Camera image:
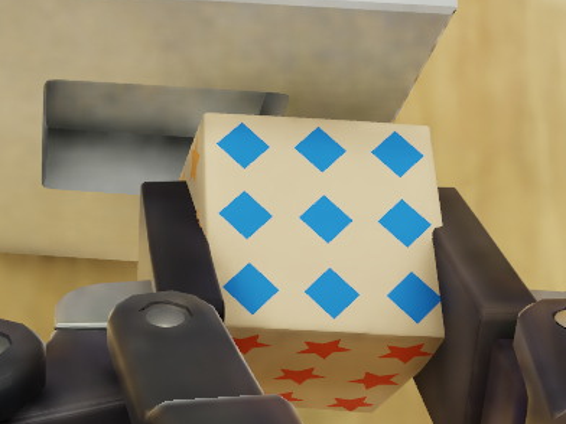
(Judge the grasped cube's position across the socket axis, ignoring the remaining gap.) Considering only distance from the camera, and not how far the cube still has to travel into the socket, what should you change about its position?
Move it farther from the camera
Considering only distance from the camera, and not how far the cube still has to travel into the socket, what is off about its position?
It is too close to the camera
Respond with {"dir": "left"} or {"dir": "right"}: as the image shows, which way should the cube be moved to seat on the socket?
{"dir": "left"}
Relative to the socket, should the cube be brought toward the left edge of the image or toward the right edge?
It should be brought toward the left edge.
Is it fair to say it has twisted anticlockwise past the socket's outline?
No
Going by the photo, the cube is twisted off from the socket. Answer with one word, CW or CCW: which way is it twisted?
CW
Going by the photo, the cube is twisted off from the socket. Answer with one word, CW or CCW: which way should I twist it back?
CCW
